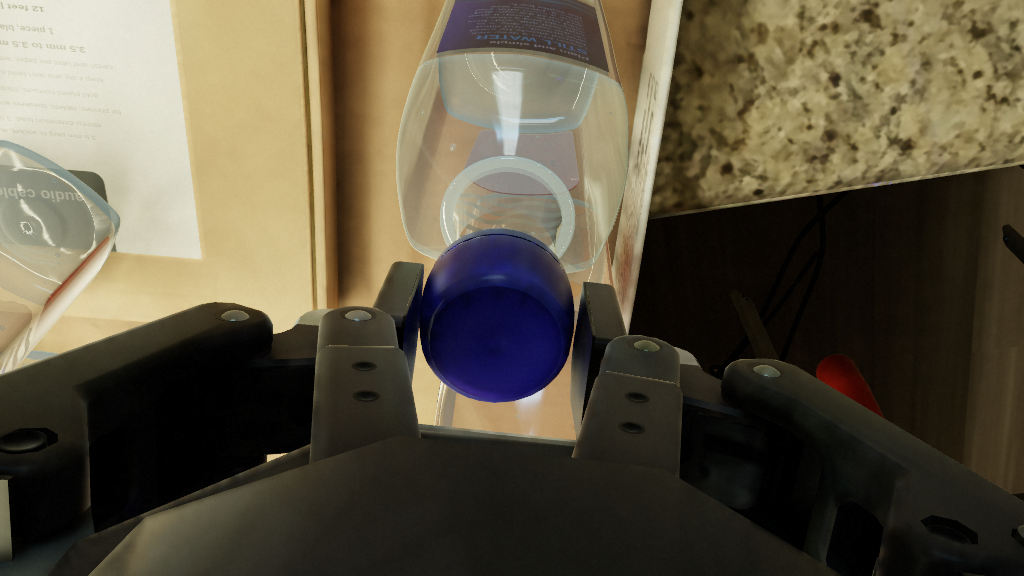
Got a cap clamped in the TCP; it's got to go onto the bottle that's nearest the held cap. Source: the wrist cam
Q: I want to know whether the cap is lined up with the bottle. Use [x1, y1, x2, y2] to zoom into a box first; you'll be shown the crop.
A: [370, 170, 620, 420]
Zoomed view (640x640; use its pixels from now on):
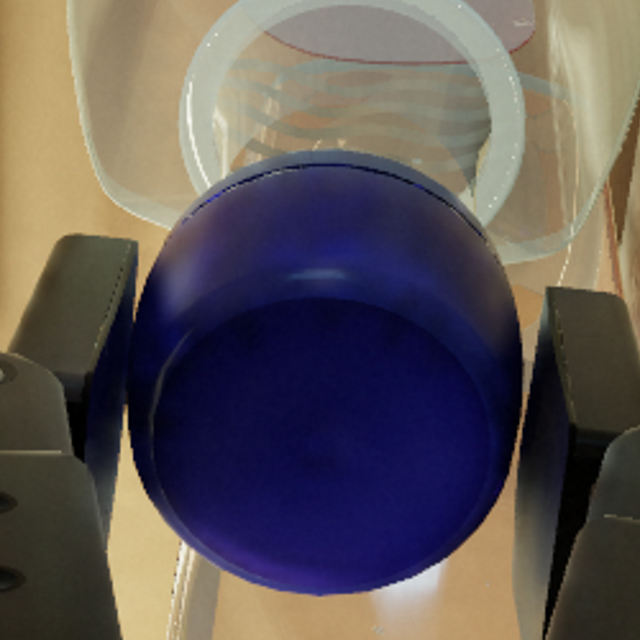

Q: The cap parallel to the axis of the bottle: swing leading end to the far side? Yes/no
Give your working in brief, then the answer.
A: Leading end at (329, 309)
20 mm back along its center line: (322, 432)
If it were straight, that would be at (319, 443)
The difference has a component of 10.9 px to the near side
At about 11.0 px/mm, that's 10.9 / 11.0 = 1.0 mm
Its tail end leans asin(1.0 / 20) = 3° that way, so its leading end points to the far side
Answer: no

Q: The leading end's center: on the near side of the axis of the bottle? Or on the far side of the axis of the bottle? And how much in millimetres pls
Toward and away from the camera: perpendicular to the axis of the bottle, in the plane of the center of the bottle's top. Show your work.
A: Leading end at (329, 309), bottle at (345, 221)
Gap along the axis ≈ 14.6 mm
Pushed straight on, it lands at (336, 225)
Its miss has a component of 5.5 px to the far side
Scale that way ≈ 9.91 px/mm
Offset = 5.5 / 9.91 = 0.6 mm
Answer: far side, 0.6 mm

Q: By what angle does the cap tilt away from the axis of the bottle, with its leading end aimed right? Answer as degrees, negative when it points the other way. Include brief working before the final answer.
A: Leading end at (329, 309)
20 mm back along its center line: (322, 432)
If it were straight, that would be at (319, 443)
The difference has a component of 2.3 px right
At about 13.23 px/mm, that's 2.3 / 13.23 = 0.2 mm
Its tail end leans asin(0.2 / 20) = 1° that way, so its leading end points left
Answer: -1
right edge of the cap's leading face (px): (510, 322)
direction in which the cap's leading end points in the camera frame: [0.02, -0.46, 0.89]
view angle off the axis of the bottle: 28°
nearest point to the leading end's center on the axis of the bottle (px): (339, 304)
